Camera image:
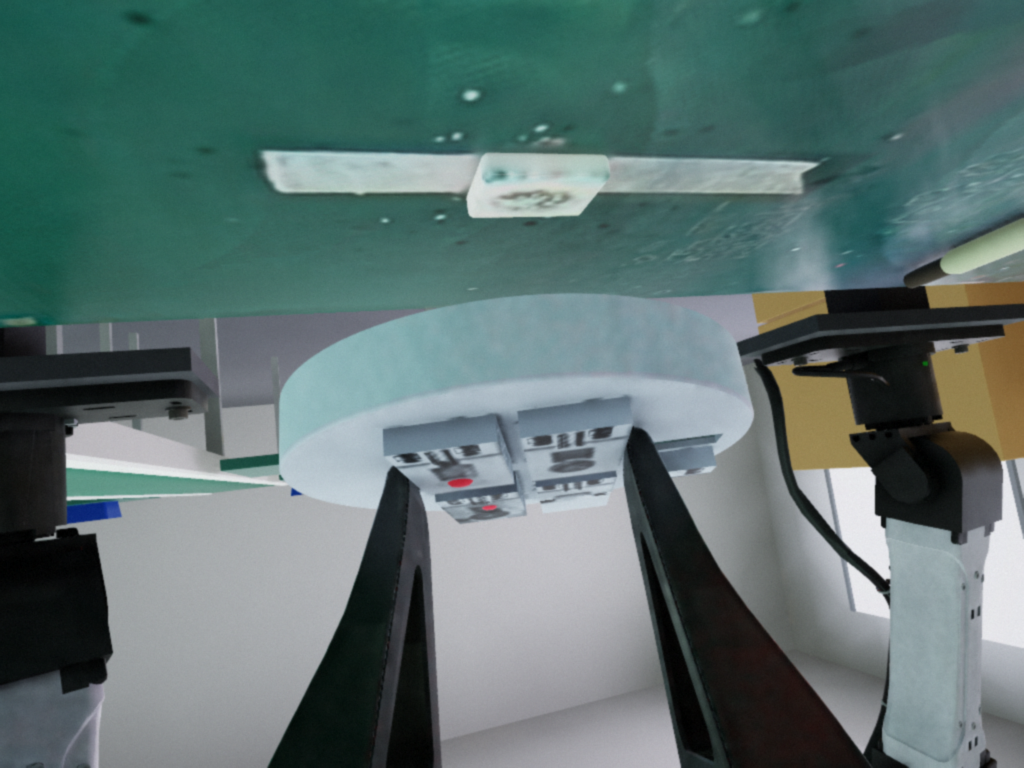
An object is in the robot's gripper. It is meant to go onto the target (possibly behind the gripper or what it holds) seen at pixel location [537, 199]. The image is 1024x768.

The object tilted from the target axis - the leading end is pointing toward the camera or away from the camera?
away

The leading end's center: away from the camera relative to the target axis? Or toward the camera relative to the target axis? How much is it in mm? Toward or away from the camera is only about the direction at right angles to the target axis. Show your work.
Leading end at (516, 404), target at (537, 199)
Gap along the axis ≈ 47.6 mm
Pushed straight on, it lands at (493, 219)
Its miss has a component of 13.4 px away from the camera
Scale that way ≈ 1.65 px/mm
Offset = 13.4 / 1.65 = 8.1 mm
So: away, 8.1 mm

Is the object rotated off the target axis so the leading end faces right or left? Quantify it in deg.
0 degrees

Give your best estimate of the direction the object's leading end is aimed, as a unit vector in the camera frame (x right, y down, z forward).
[-0.11, -0.93, 0.36]

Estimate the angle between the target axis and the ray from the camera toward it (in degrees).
66 degrees

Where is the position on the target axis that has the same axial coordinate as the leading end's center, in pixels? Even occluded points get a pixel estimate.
(563, 395)

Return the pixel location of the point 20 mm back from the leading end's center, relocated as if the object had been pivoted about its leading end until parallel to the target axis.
(527, 487)

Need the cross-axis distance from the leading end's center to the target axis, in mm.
13.9 mm
